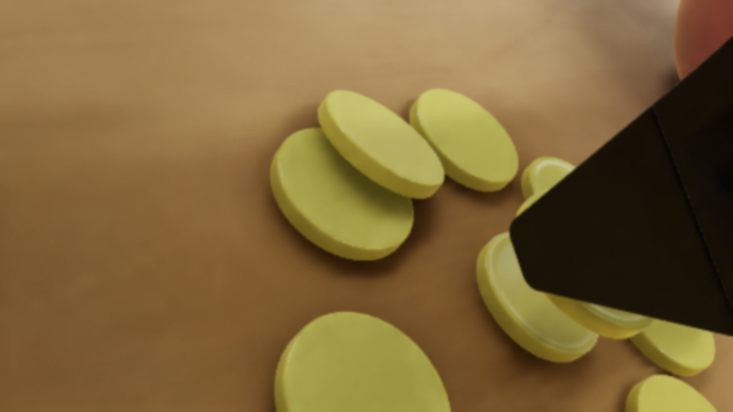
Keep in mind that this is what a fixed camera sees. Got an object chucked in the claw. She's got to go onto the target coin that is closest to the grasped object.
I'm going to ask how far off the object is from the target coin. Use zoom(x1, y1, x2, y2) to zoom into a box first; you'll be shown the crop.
zoom(343, 22, 733, 412)
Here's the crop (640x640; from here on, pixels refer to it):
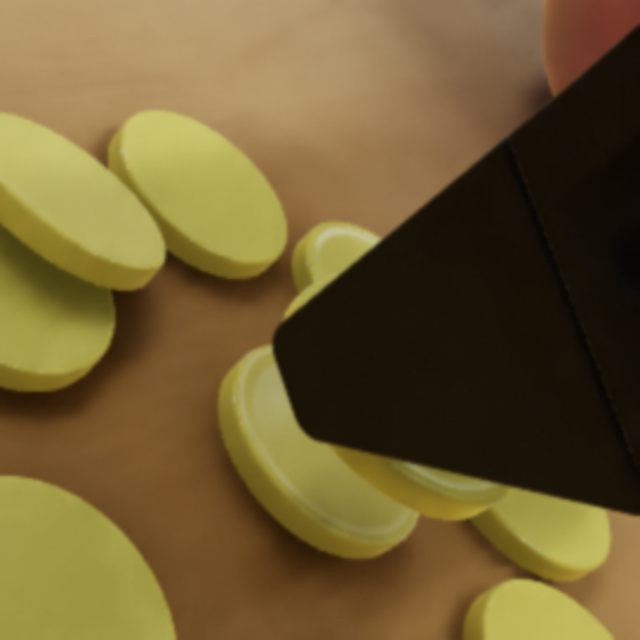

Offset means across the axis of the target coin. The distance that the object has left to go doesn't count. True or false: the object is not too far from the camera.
True

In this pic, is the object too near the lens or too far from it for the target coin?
Too near

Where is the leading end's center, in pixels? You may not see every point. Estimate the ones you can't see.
(388, 400)

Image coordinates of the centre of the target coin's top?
(331, 438)

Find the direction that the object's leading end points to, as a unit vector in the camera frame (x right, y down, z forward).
[-0.49, 0.60, 0.63]

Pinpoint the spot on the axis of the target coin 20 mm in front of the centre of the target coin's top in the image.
(450, 344)

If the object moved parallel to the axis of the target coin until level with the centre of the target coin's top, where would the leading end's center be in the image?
(288, 479)

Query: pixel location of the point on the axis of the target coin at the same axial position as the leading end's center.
(428, 361)
